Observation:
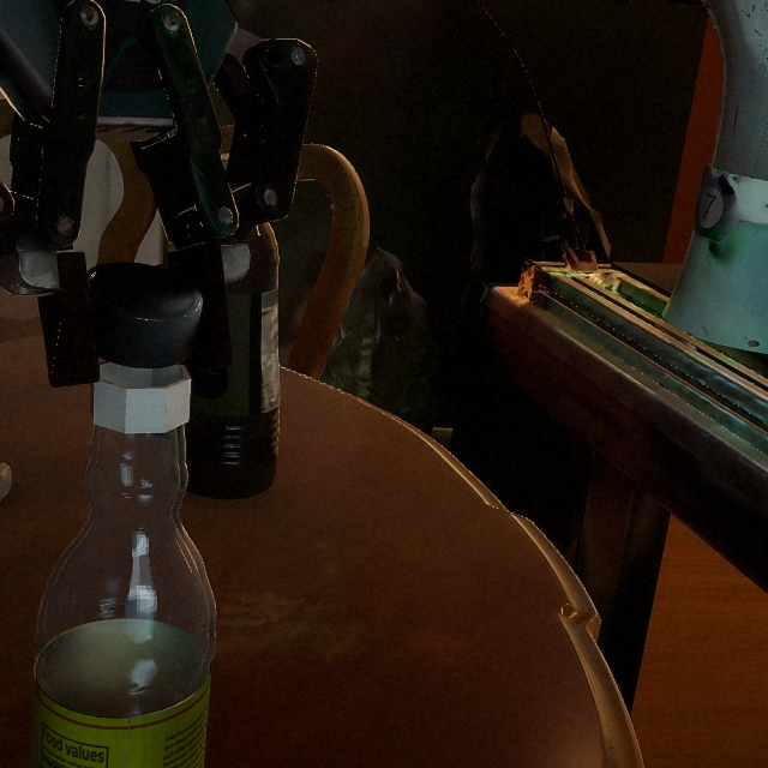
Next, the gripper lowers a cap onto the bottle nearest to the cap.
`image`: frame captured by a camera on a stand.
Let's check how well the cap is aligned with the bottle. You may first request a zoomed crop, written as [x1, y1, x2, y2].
[30, 250, 220, 440]
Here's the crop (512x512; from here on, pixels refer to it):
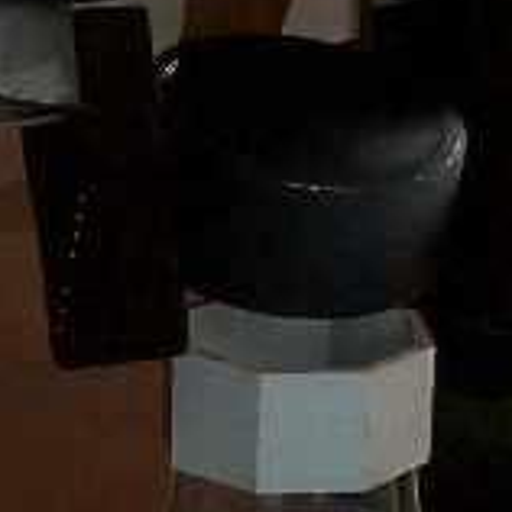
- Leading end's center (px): [282, 240]
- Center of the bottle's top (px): [300, 328]
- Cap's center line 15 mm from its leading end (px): [302, 122]
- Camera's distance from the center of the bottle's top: 35.5 cm
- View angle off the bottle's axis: 71°
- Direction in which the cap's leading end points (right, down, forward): [-0.25, 0.84, 0.48]
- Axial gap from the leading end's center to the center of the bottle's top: 7.6 mm
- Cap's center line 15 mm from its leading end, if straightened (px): [287, 111]
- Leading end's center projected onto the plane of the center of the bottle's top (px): [279, 305]
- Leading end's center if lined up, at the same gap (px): [303, 263]
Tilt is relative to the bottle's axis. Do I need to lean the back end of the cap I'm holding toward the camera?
No.
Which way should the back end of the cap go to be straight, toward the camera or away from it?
Away from the camera, by 12°.
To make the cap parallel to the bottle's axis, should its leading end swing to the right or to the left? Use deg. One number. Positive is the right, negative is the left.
6
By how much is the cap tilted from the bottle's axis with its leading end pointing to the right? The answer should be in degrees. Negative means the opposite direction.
-6
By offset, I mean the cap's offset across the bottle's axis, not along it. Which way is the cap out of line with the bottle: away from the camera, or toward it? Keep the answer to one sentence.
It is out of line away from the camera.
